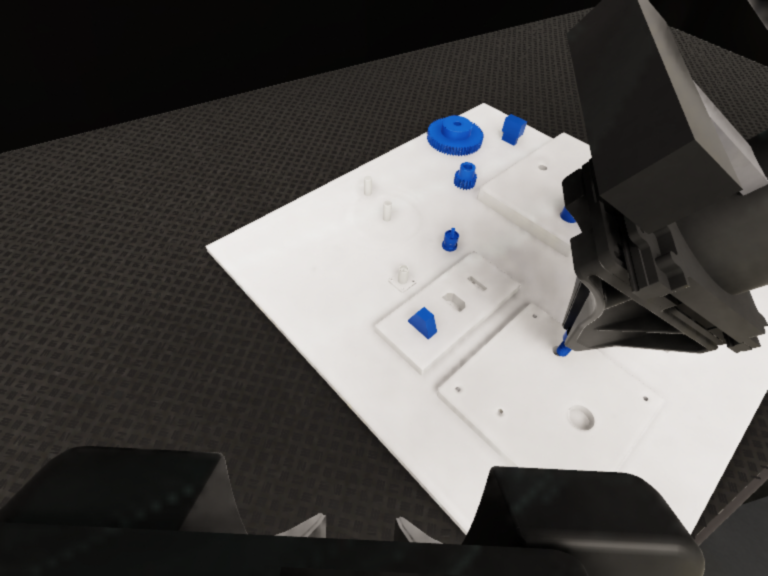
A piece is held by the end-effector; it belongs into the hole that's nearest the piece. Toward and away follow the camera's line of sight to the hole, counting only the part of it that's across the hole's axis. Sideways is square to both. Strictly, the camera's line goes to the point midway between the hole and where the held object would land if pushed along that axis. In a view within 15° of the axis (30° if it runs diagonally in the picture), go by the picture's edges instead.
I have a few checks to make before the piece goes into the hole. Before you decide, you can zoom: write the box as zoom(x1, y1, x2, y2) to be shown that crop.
zoom(510, 310, 610, 410)
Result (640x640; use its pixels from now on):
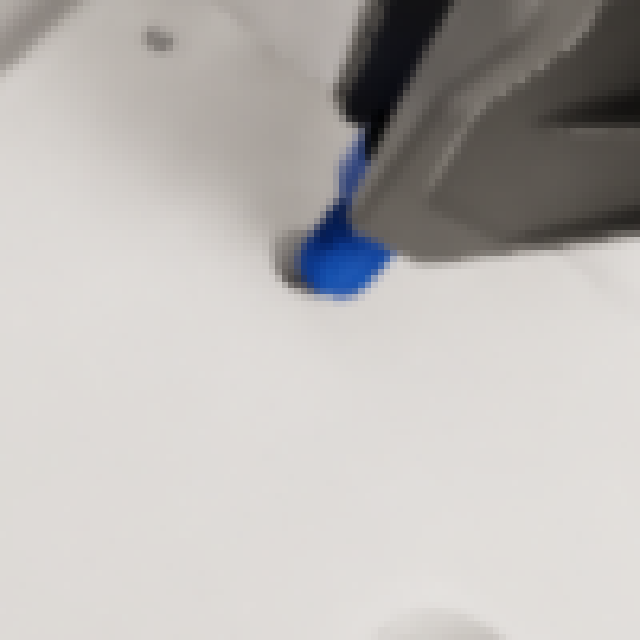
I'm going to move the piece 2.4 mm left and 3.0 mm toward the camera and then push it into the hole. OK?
Not yet. That move goes the wrong way. Swing the piece's rear end 6° away from the camera, pivoting on its lower end. Shift the piece 2.4 mm left and 3.0 mm away from the camera. Then push it straight in.
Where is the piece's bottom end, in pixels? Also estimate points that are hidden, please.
(332, 268)
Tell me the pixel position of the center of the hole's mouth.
(308, 261)
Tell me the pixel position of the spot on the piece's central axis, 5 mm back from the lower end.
(348, 249)
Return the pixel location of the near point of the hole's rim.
(291, 286)
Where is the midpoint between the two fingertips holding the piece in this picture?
(374, 182)
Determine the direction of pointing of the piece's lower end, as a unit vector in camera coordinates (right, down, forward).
[0.01, 0.54, 0.84]
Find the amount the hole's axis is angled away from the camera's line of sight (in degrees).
38
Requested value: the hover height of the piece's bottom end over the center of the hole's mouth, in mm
5.3
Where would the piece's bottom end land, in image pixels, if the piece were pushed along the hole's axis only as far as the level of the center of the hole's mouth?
(315, 291)
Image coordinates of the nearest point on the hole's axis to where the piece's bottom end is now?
(325, 238)
